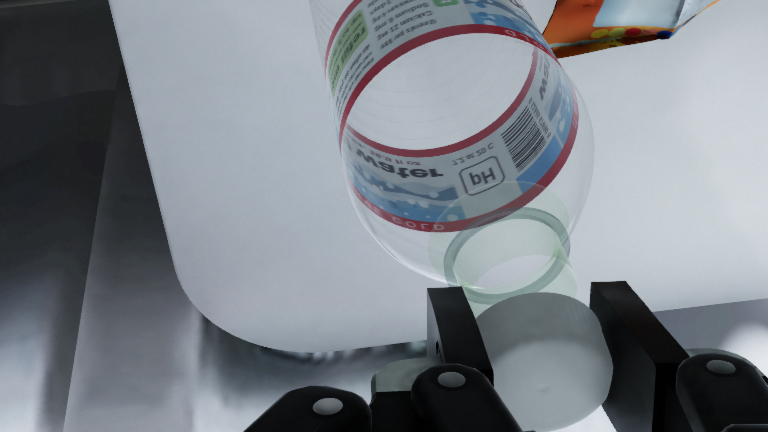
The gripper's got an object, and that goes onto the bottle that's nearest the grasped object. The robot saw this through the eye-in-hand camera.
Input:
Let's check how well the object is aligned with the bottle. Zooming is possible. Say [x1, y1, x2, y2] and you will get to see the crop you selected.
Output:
[330, 82, 680, 432]
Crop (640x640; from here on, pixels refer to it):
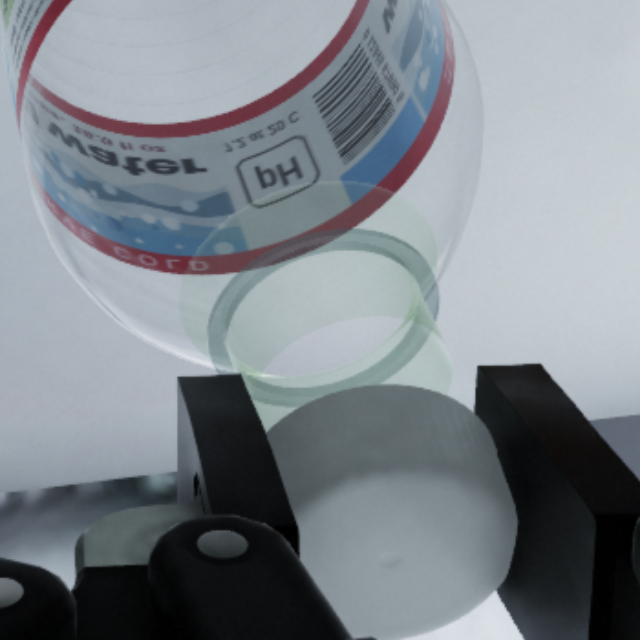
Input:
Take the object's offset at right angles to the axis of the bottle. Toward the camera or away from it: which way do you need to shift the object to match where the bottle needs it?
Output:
Away
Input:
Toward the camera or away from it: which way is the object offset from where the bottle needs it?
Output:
Toward
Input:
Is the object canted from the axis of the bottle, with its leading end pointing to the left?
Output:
No
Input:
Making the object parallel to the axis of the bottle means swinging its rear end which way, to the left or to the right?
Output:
Right
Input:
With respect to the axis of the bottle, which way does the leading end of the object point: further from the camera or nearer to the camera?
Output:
Further
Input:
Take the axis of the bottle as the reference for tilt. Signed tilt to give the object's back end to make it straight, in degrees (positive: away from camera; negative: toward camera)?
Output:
+6.5°
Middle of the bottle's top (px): (325, 326)
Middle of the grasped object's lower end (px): (367, 481)
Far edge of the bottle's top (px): (352, 399)
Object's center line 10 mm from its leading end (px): (387, 552)
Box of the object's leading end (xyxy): [239, 384, 497, 570]
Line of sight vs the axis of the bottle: 47.2°
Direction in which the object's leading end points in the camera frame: [-0.05, -0.59, 0.81]
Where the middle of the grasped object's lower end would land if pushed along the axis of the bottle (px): (308, 320)
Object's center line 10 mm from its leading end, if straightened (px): (395, 556)
